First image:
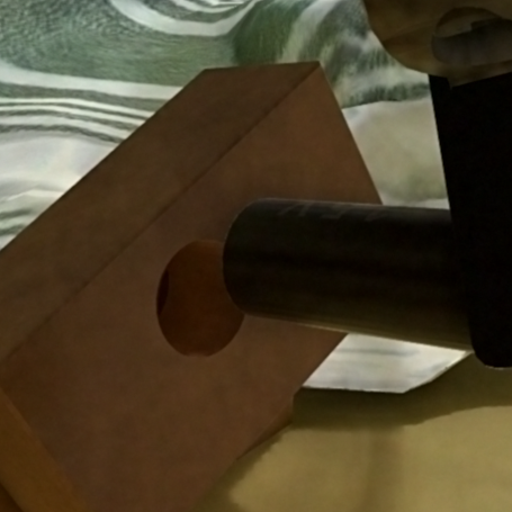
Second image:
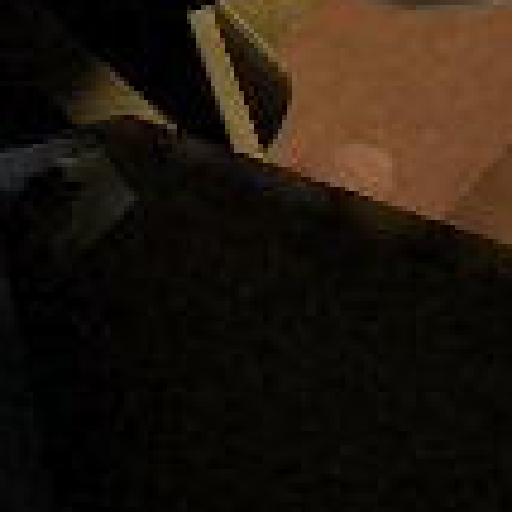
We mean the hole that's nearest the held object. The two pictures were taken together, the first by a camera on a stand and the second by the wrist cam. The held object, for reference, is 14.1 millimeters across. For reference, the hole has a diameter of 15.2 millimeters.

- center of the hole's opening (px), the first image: (203, 299)
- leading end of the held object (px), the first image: (252, 257)
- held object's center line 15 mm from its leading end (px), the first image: (352, 268)
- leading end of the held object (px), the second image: (227, 159)
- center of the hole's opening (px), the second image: (299, 222)
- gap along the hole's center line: 0.0100 m
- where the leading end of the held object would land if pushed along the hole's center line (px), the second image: (313, 269)
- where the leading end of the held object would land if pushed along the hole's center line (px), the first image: (199, 250)
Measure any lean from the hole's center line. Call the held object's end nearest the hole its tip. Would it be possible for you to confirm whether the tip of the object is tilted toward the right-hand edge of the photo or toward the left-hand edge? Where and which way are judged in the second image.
It is tilted toward the right-hand edge.
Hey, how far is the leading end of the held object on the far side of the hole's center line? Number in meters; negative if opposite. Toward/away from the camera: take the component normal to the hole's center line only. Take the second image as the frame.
-0.0062
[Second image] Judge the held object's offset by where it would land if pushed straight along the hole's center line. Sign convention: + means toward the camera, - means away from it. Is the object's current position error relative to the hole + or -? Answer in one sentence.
The error is +.
